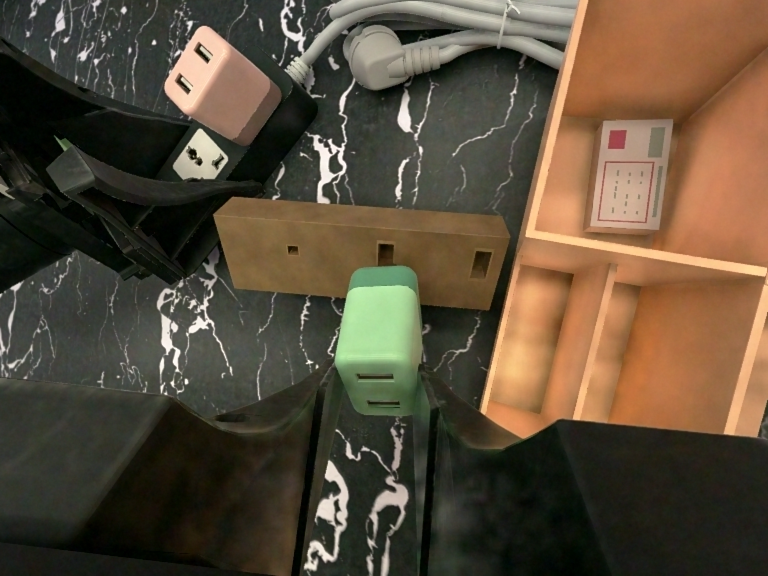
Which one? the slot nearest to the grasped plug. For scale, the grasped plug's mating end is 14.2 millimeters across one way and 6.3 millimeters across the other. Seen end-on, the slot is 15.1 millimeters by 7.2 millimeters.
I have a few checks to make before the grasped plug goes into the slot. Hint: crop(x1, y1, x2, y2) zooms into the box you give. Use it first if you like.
crop(320, 210, 480, 370)
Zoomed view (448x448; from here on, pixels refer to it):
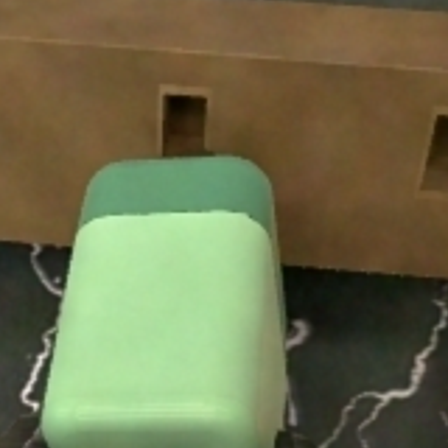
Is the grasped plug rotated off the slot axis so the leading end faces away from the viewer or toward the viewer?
Toward
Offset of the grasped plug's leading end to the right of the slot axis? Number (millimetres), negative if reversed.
4.0
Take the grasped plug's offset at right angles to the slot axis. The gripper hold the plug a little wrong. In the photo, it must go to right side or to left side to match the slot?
Left side
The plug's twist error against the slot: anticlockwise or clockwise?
The twist error is anticlockwise.
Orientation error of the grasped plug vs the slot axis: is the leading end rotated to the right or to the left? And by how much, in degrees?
Left, 1 degree
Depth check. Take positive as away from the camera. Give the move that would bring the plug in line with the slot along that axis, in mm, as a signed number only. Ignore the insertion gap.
-6.1
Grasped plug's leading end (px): (201, 180)
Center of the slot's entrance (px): (183, 134)
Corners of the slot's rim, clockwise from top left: (163, 93), (207, 96), (202, 172), (161, 169)
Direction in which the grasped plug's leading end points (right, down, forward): [0.09, -0.70, 0.71]
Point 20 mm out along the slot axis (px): (171, 204)
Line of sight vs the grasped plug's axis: 42 degrees
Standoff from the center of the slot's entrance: 4.0 mm
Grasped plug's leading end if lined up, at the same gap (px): (181, 146)
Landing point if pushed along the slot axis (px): (202, 166)
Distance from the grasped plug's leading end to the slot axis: 7.3 mm
